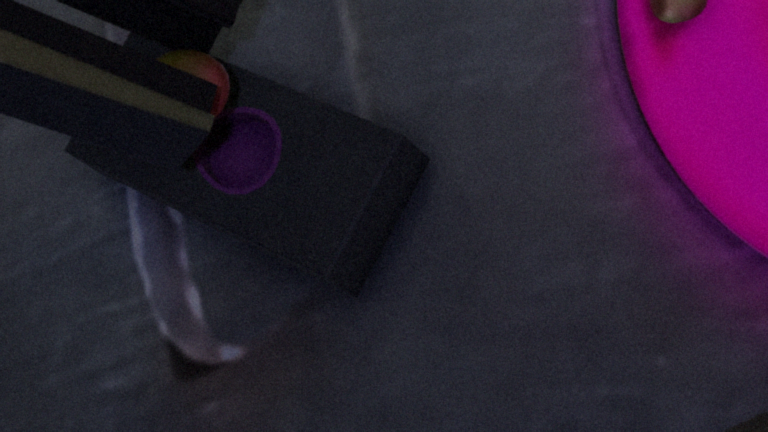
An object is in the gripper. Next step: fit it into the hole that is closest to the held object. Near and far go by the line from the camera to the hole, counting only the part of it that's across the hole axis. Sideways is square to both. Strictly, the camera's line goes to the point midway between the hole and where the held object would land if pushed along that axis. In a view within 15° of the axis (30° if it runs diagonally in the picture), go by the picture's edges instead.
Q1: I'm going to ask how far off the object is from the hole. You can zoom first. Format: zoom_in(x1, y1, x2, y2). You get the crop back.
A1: zoom_in(100, 0, 310, 210)
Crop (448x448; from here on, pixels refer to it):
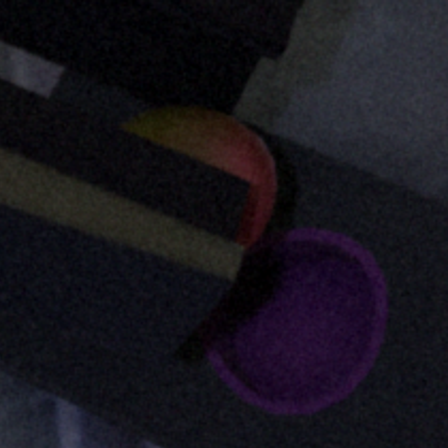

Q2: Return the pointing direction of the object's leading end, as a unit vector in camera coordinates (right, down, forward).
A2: [0.26, 0.33, 0.91]

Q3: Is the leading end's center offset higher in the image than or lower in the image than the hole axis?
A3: Higher

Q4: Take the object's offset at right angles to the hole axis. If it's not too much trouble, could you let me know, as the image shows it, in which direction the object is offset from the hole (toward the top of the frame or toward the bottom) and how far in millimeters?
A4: Toward the top of the frame, 4.7 mm

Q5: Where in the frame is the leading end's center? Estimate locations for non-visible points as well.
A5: [194, 195]

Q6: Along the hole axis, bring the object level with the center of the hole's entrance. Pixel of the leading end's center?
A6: [295, 272]

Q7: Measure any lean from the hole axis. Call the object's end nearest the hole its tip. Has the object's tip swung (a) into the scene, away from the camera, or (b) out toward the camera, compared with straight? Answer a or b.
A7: a

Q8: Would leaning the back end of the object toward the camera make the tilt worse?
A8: Yes

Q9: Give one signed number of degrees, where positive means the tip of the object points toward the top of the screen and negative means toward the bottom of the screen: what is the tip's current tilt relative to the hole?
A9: -5

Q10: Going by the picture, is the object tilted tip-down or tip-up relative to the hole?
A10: tip-down

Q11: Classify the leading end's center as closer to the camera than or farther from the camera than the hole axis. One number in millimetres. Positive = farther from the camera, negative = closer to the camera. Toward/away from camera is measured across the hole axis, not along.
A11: 3.2

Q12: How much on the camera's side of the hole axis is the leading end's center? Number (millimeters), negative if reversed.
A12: -3.2

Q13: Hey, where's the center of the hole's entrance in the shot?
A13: [289, 320]

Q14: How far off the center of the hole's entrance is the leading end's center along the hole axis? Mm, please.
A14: 22.2 mm

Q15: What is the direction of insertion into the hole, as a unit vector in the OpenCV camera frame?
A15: [0.41, 0.32, 0.85]
